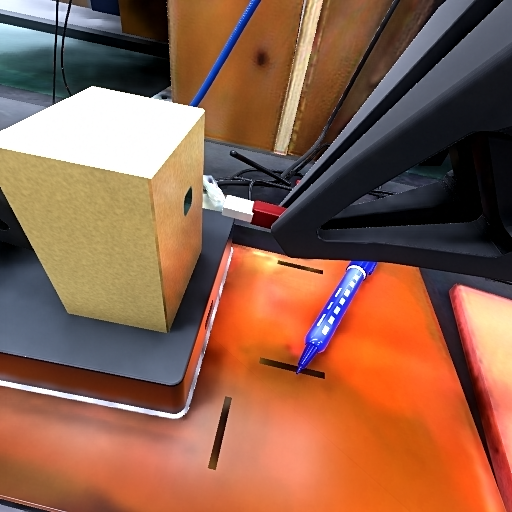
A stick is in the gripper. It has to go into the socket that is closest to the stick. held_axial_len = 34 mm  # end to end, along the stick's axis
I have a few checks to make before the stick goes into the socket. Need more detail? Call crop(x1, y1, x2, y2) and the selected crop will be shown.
crop(120, 110, 290, 280)
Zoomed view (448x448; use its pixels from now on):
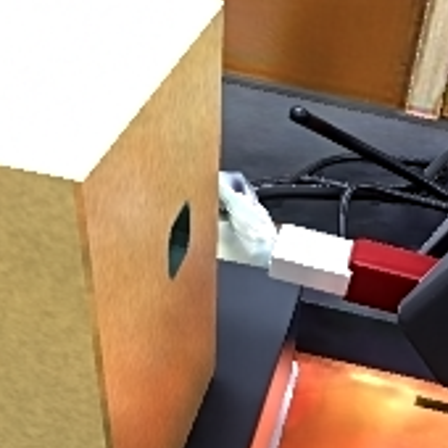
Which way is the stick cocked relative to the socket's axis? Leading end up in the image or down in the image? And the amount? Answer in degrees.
Up, 3°
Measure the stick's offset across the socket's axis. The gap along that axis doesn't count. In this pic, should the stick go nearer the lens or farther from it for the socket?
Nearer
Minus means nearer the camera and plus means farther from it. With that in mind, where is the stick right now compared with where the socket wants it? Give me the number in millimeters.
+2 mm
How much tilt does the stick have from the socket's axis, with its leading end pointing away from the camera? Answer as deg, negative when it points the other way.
-2
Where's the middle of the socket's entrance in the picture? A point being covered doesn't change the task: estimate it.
(179,240)
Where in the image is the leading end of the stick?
(275,249)
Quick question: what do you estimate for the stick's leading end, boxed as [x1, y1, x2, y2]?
[266, 222, 283, 277]
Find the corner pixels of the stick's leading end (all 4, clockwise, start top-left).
(283,222), (279,244), (266,277), (270,254)
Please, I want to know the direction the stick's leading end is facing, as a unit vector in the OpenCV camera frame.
[-0.97, -0.24, -0.05]
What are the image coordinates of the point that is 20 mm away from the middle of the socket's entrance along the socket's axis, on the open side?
(331,271)
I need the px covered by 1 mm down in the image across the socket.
7.8
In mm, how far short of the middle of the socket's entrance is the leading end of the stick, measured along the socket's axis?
12 mm
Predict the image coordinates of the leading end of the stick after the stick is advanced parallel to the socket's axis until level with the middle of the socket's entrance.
(185,231)
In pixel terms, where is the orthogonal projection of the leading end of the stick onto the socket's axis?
(271,258)
